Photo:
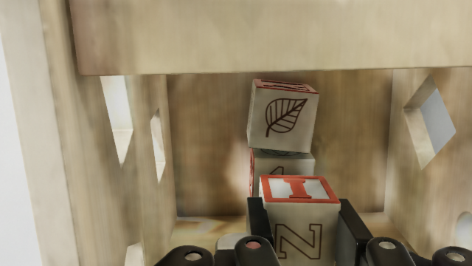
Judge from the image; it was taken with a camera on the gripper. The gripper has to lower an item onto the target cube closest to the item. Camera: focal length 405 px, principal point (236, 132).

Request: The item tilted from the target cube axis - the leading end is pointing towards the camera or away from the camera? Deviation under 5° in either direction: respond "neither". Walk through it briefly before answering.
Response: Leading end at (290, 206)
30 mm back along its center line: (300, 238)
If it were straight, that would be at (300, 238)
The difference has a component of 0.0 px towards the camera
At about 2.3 px/mm, that's 0.0 / 2.3 = 0.0 mm
Its tail end leans asin(0.0 / 30) = 0° that way
Answer: neither

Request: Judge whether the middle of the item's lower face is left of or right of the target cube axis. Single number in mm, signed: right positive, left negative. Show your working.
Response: Leading end at (290, 206), target cube at (283, 187)
Gap along the axis ≈ 14.6 mm
Pushed straight on, it lands at (286, 193)
Its miss has a component of 1.3 px right
Scale that way ≈ 2.02 px/mm
Offset = 1.3 / 2.02 = 0.6 mm
Answer: 0.6

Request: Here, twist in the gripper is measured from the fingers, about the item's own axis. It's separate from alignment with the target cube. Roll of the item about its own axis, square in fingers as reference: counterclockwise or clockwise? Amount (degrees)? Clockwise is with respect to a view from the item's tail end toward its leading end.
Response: Clockwise, 1°

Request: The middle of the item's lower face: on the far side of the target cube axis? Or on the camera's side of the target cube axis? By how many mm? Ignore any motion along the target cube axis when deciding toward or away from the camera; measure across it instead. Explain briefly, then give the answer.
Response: Leading end at (290, 206), target cube at (283, 187)
Gap along the axis ≈ 14.6 mm
Pushed straight on, it lands at (286, 193)
Its miss has a component of 6.5 px away from the camera
Scale that way ≈ 1.87 px/mm
Offset = 6.5 / 1.87 = 3.5 mm
Answer: Far side, 3.5 mm

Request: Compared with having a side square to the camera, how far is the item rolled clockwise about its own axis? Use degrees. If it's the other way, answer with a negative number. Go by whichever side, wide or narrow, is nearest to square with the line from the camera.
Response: 20
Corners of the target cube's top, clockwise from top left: (253, 157), (316, 159), (312, 216), (251, 214)
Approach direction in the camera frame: [0.00, -0.25, 0.97]
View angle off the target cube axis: 23°
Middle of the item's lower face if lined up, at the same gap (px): (286, 199)
